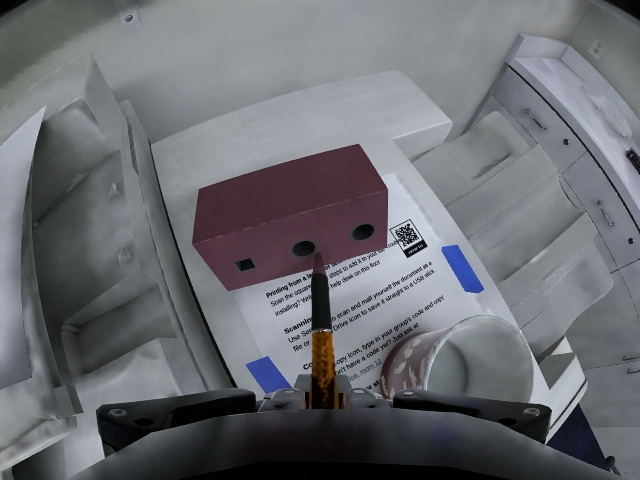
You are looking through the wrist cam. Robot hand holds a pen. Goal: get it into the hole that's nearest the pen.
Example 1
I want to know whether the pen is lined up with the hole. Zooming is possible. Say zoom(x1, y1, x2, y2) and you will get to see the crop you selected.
zoom(250, 220, 350, 320)
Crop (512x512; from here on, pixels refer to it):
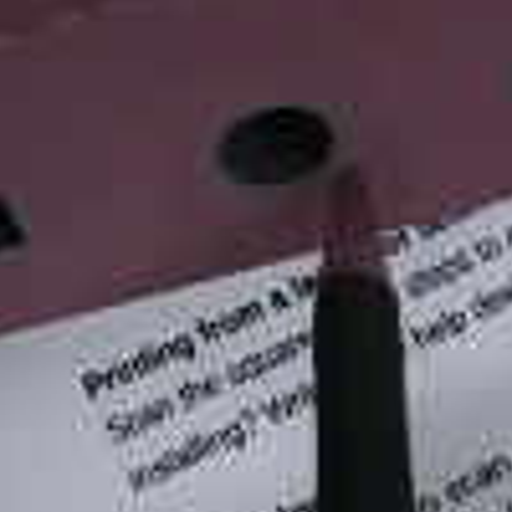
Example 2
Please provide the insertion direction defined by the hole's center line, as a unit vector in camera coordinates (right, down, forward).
[-0.21, -0.73, 0.65]
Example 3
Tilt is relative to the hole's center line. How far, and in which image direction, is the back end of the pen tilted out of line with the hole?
10° to the left
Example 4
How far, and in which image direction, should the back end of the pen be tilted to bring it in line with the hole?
10° to the right
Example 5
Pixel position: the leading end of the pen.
[349, 174]
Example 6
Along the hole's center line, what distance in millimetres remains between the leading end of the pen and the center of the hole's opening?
3.8 mm
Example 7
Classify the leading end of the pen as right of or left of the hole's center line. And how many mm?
right, 8.3 mm
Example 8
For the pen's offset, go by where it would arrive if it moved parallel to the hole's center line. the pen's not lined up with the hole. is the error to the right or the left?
to the right
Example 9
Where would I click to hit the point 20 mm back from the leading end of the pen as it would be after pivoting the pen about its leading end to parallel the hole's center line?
[385, 301]
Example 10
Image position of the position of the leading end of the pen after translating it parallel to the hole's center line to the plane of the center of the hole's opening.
[343, 152]
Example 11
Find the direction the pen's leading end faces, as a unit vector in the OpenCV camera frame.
[-0.04, -0.76, 0.64]
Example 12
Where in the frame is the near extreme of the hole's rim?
[264, 110]
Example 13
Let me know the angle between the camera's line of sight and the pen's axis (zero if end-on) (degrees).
53 deg
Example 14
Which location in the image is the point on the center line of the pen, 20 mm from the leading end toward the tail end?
[355, 307]
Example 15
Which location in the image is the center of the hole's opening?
[275, 147]
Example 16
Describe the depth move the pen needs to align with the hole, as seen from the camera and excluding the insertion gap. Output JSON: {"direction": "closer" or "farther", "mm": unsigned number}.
{"direction": "closer", "mm": 4.4}
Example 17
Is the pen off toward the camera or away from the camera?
away from the camera
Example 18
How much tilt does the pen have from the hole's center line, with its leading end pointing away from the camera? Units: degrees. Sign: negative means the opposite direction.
0
